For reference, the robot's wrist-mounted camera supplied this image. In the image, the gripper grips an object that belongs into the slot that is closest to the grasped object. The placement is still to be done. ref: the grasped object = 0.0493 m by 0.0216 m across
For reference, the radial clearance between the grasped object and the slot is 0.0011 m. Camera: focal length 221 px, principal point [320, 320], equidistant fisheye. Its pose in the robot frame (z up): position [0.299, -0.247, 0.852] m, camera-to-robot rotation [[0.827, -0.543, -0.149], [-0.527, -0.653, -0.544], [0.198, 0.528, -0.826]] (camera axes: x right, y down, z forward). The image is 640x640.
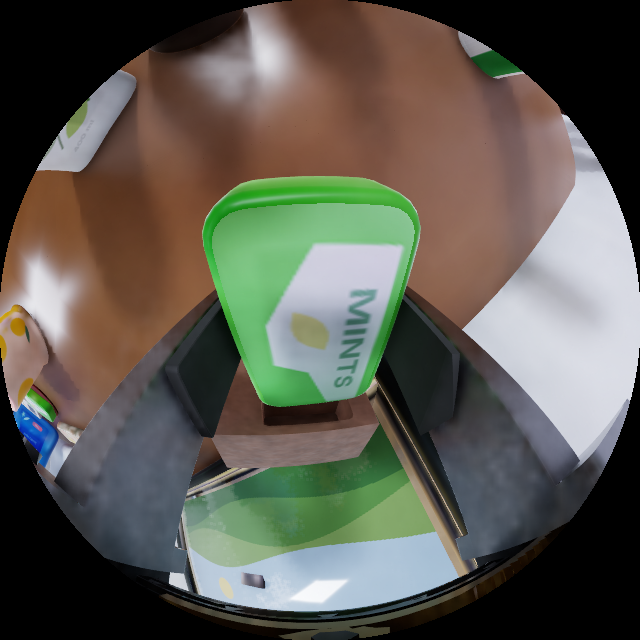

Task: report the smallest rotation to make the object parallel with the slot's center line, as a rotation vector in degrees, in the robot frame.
[-9, 8, -9]

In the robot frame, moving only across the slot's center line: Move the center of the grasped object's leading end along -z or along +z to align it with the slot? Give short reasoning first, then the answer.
Move right ≈ -1.5 mm, along [0.73, -0.62, 0.29]
Move to the far side ≈ 4.6 mm, along [0.22, -0.19, -0.96]
z: -1.5 × 0.29 + 4.6 × -0.96 = -4.9 mm
Final answer: -z

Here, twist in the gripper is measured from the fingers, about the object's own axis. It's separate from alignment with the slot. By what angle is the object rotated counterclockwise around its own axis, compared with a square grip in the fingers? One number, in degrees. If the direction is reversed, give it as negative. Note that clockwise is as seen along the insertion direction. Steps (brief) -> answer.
Across its leading end, its midline runs from [273, 389] to [352, 380]
Square in the fingers, that would run from [273, 386] to [352, 384]
So it's rolled about 6° counterclockwise
Final answer: 6

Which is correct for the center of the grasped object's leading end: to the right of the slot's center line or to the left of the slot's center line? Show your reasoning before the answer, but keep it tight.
Leading end at [313, 385], slot at [306, 406]
Gap along the axis ≈ 23.6 mm
Pushed straight in, it lands at [308, 413]
Its miss has a component of 2.7 px right
Scale that way ≈ 1.78 px/mm
Offset = 2.7 / 1.78 = 1.5 mm
Final answer: Right

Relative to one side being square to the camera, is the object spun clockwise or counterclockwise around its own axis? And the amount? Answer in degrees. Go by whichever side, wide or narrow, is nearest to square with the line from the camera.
7° counterclockwise

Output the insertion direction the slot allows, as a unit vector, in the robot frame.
[-0.65, -0.76, 0.00]

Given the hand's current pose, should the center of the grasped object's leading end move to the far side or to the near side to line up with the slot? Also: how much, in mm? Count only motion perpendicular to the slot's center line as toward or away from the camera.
4.6 mm to the far side

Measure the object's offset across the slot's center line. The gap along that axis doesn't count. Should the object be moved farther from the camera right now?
Yes

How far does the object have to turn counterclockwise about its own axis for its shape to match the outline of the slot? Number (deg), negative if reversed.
2

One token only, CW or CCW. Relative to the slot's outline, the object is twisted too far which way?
CW

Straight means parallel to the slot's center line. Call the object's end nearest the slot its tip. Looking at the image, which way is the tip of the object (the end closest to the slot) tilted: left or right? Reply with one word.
right

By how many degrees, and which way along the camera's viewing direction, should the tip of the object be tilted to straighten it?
14° toward the camera

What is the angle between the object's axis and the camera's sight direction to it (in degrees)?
29

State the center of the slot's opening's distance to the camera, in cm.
12.9 cm

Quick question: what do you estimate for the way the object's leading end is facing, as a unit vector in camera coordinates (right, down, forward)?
[-0.02, 0.72, 0.70]
